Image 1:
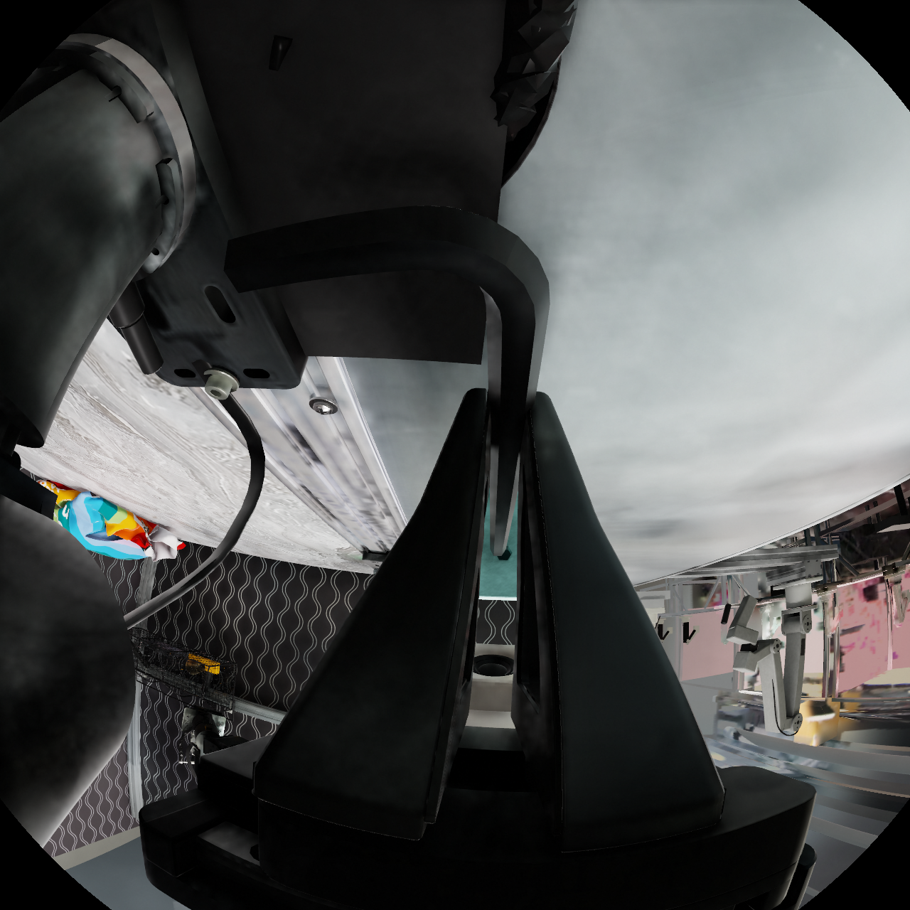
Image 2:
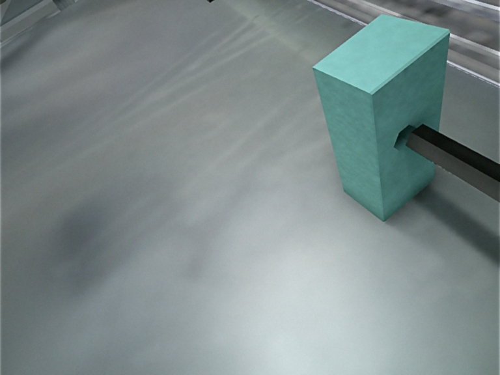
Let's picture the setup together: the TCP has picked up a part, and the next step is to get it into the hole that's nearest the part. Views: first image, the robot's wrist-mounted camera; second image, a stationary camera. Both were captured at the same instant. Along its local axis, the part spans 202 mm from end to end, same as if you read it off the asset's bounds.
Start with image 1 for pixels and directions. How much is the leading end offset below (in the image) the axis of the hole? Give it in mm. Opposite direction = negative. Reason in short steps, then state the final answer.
Leading end at (497, 549), hole at (503, 552)
Gap along the axis ≈ 1.4 mm
Pushed straight in, it lands at (497, 549)
Its miss has a component of 3.4 px toward the top of the picture
Scale that way ≈ 1.68 px/mm
Offset = 3.4 / 1.68 = 2.0 mm
So: -2.0

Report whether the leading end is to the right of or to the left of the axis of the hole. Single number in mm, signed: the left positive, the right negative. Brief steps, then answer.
Leading end at (497, 549), hole at (503, 552)
Gap along the axis ≈ 1.4 mm
Pushed straight in, it lands at (497, 549)
Its miss has a component of 5.6 px to the left
Scale that way ≈ 1.73 px/mm
Offset = 5.6 / 1.73 = 3.2 mm
So: +3.2

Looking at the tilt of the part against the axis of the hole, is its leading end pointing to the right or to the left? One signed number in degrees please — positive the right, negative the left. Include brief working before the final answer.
Leading end at (497, 549)
50 mm back along its center line: (499, 529)
If it were straight, that would be at (493, 528)
The difference has a component of 6.3 px to the right
At about 2.2 px/mm, that's 6.3 / 2.2 = 2.9 mm
Its back end leans asin(2.9 / 50) = 3° that way, so its leading end points to the left
So: -3

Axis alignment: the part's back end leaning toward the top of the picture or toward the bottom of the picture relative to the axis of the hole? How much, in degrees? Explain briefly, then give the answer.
Leading end at (497, 549)
50 mm back along its center line: (499, 529)
If it were straight, that would be at (493, 528)
The difference has a component of 1.6 px toward the bottom of the picture
At about 2.12 px/mm, that's 1.6 / 2.12 = 0.8 mm
Its back end leans asin(0.8 / 50) = 1° that way, so its leading end points toward the top of the picture
So: 1° down
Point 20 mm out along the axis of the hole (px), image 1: (502, 545)
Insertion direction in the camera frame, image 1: [0.14, 0.42, 0.90]
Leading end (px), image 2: (416, 136)
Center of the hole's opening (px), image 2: (405, 137)
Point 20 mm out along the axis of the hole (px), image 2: (466, 169)
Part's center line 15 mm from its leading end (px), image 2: (460, 161)
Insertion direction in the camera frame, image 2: [-0.51, -0.54, 0.66]
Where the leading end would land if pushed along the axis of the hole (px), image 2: (412, 134)

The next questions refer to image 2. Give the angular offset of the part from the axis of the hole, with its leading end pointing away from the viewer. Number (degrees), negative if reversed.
+2

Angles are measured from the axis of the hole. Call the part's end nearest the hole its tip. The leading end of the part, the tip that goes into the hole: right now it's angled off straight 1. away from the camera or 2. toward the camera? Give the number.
1
